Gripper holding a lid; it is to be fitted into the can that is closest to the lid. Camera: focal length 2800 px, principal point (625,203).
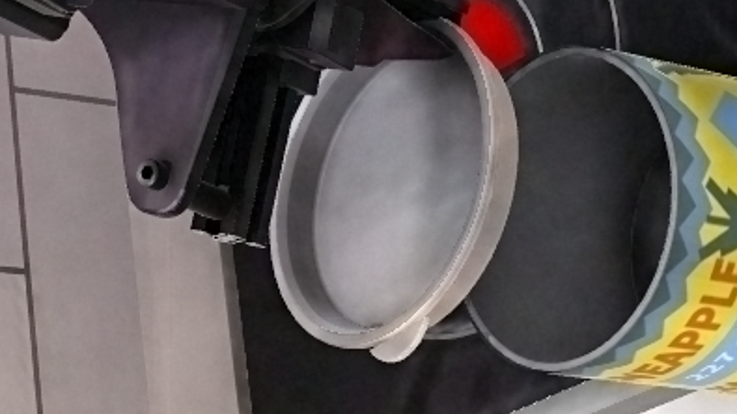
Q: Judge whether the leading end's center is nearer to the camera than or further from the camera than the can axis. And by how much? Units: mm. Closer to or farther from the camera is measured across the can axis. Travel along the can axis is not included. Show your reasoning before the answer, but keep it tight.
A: Leading end at (415,189), can at (559,208)
Gap along the axis ≈ 21.2 mm
Pushed straight in, it lands at (498,203)
Its miss has a component of 61.1 px further from the camera
Scale that way ≈ 3.51 px/mm
Offset = 61.1 / 3.51 = 17.4 mm
=> Further, 17.4 mm
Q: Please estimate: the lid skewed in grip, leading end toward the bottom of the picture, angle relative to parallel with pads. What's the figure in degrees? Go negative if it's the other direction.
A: 0
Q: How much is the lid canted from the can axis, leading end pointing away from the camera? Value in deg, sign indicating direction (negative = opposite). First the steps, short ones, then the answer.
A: Leading end at (415,189)
10 mm back along its center line: (374,177)
If it were straight, that would be at (374,183)
The difference has a component of 1.5 px further from the camera
At about 3.4 px/mm, that's 1.5 / 3.4 = 0.4 mm
Its tail end leans asin(0.4 / 10) = 2° that way, so its leading end points nearer to the camera
=> -2
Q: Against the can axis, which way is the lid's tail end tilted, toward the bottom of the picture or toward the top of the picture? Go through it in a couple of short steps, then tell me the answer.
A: Leading end at (415,189)
10 mm back along its center line: (374,177)
If it were straight, that would be at (374,183)
The difference has a component of 6.0 px toward the top of the picture
At about 5.36 px/mm, that's 6.0 / 5.36 = 1.1 mm
Its tail end leans asin(1.1 / 10) = 6° that way, so its leading end points toward the bottom of the picture
=> Up
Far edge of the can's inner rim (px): (458,191)
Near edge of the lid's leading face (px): (512,204)
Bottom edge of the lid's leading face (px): (377,338)
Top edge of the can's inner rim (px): (584,54)
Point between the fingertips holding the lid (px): (408,30)
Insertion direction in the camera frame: [0.71, 0.12, 0.70]
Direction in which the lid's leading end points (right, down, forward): [0.71, 0.23, 0.66]
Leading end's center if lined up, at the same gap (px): (476,194)
